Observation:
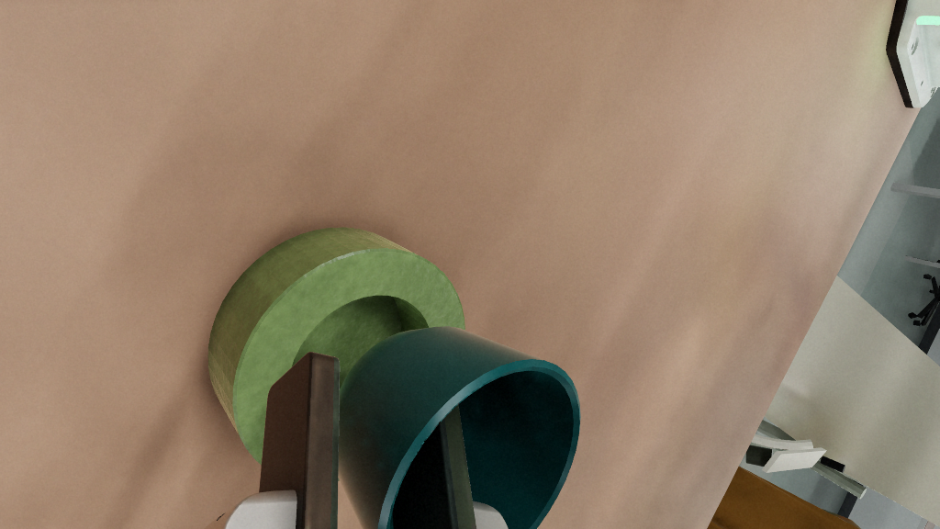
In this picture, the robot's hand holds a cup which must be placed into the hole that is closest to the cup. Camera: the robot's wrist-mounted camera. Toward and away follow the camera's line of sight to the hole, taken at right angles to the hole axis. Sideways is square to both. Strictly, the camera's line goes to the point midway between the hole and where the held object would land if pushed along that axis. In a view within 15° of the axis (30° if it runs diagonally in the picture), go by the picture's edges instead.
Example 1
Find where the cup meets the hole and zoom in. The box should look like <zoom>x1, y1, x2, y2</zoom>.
<zoom>120, 29, 620, 529</zoom>
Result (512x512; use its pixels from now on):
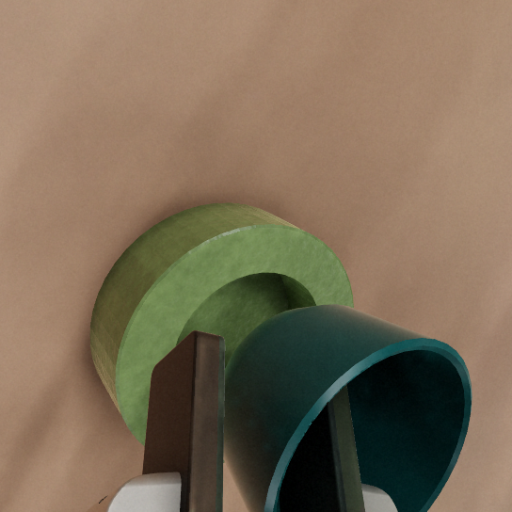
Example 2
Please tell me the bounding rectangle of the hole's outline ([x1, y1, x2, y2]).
[172, 272, 319, 423]
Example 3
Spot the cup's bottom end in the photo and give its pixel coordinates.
[287, 375]
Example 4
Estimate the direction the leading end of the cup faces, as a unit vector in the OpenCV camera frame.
[-0.62, -0.29, 0.73]
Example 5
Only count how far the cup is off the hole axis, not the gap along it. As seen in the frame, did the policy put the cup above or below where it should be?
Above
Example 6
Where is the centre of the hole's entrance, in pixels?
[252, 349]
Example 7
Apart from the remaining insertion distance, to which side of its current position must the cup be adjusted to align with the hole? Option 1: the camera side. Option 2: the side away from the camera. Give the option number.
2
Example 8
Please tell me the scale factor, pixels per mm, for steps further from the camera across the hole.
2.1
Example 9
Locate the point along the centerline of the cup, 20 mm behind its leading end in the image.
[325, 410]
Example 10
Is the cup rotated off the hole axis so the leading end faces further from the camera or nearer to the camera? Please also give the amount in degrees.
0°
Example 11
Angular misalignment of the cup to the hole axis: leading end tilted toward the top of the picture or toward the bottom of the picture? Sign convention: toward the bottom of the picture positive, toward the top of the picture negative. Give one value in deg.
0
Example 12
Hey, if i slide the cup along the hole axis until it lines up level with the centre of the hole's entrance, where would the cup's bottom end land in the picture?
[230, 324]
